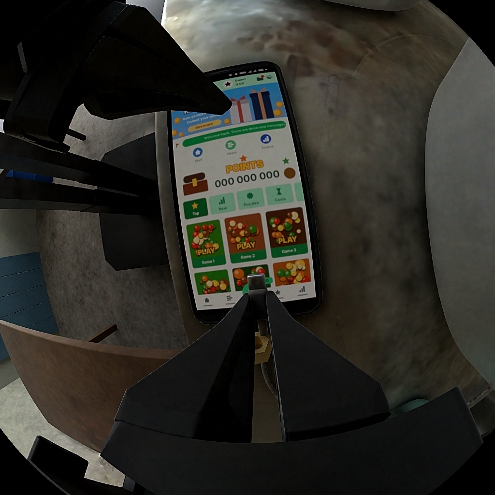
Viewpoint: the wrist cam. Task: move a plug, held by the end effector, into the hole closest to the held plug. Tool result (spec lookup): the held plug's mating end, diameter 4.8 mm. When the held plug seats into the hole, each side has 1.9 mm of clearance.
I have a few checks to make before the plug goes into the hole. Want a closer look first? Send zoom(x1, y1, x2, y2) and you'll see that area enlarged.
zoom(220, 270, 320, 370)
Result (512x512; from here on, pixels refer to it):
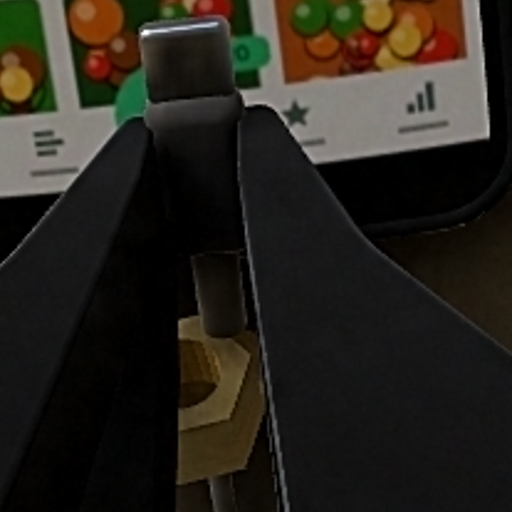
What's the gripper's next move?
Tilt the plug's back end 5 degrees left and 14 degrees to the near side, pivoting on its leading end. Shift the plug 5.9 mm left and 3.2 mm to the near side. Then guide it straight in.
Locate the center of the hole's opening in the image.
[180, 373]
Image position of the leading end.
[224, 323]
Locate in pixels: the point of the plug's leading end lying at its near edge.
[229, 338]
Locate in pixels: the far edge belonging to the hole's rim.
[171, 340]
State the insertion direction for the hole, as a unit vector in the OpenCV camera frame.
[0.18, 0.79, 0.58]
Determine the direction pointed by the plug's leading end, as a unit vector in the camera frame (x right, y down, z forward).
[0.14, 0.92, 0.37]
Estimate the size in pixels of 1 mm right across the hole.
9.5
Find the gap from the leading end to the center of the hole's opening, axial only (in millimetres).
2.2
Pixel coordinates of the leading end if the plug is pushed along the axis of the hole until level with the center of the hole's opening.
[226, 333]
